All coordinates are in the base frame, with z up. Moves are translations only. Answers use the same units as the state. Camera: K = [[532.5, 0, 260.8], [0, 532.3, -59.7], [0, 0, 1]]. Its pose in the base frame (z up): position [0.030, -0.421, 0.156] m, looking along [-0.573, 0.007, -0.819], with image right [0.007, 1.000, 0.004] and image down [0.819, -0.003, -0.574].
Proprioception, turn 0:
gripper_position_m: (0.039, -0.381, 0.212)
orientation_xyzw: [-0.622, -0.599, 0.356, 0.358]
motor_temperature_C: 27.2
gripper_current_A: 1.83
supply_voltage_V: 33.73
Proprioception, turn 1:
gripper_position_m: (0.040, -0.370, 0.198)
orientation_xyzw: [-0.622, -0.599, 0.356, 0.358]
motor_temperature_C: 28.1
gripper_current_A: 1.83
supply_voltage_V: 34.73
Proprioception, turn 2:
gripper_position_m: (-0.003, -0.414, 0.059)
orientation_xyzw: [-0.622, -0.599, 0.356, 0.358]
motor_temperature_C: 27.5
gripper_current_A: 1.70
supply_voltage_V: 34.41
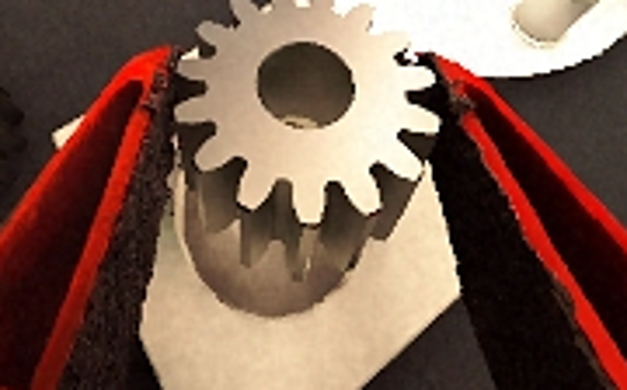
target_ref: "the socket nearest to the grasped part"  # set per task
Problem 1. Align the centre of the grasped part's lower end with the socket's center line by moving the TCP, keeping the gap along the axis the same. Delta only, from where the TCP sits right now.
(0.003, -0.004, 0.000)
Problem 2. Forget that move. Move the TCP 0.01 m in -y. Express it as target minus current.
(0.000, -0.010, 0.000)
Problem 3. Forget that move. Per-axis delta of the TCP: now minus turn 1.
(-0.043, -0.044, -0.139)
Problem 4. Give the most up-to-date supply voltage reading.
34.41 V
